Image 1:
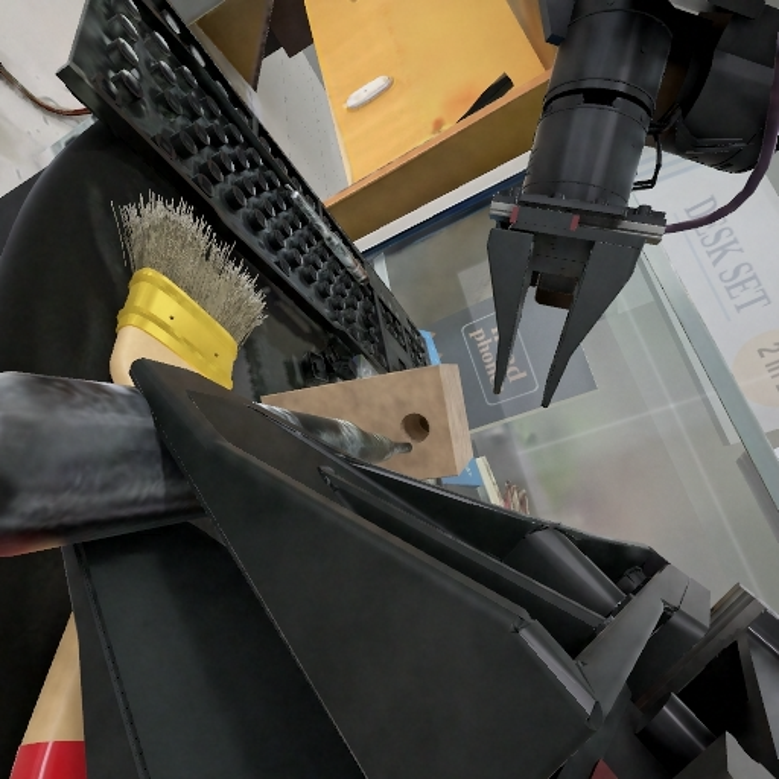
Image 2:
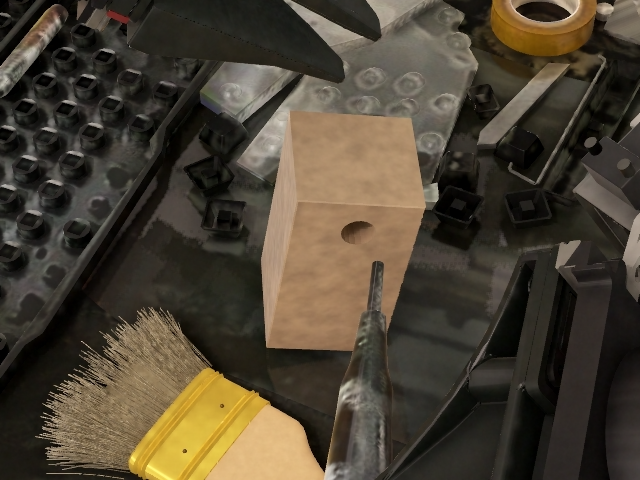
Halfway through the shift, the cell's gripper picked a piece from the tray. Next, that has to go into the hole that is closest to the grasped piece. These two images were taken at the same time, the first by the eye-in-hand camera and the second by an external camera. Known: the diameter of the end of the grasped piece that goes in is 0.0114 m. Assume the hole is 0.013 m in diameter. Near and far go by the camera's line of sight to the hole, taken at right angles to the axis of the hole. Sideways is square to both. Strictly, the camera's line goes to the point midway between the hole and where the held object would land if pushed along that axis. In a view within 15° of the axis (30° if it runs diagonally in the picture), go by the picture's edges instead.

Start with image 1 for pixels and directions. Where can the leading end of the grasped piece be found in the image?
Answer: (407, 447)
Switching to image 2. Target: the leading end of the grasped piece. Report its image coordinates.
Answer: (378, 264)
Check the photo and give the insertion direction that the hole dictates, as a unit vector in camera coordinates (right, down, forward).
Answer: [-0.07, -0.75, 0.66]
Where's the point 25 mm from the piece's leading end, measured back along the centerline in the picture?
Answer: (372, 322)
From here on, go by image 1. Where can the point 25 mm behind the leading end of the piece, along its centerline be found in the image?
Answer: (380, 448)
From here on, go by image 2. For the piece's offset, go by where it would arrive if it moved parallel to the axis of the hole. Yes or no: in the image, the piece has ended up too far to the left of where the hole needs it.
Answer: No
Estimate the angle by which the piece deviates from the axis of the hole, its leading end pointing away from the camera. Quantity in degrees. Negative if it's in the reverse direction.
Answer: -3
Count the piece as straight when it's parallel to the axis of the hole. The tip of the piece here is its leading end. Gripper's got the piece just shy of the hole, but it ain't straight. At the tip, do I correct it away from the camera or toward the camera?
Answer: Away
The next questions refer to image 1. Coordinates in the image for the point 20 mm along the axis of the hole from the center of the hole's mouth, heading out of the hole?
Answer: (401, 434)
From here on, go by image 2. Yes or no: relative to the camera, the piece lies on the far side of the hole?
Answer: Yes
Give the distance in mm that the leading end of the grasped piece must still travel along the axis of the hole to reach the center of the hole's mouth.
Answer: 14.6 mm
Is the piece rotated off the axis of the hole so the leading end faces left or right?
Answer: right
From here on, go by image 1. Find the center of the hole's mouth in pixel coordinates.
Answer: (414, 428)
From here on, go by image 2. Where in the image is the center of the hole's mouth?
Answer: (358, 232)
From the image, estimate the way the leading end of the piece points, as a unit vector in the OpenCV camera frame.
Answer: [0.10, -0.79, 0.60]
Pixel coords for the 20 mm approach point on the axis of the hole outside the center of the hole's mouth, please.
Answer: (363, 274)
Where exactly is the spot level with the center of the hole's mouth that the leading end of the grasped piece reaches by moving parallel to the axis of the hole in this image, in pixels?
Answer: (374, 234)
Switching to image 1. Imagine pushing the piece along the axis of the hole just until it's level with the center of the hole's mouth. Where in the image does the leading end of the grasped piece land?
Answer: (416, 442)
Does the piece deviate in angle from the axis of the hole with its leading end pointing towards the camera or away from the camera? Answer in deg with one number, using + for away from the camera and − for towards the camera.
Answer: -3
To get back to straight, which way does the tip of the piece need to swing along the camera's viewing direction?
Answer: Away from the camera
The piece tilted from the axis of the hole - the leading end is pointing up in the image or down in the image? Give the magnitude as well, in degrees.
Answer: 10° down
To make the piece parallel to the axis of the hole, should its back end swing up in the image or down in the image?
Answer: down
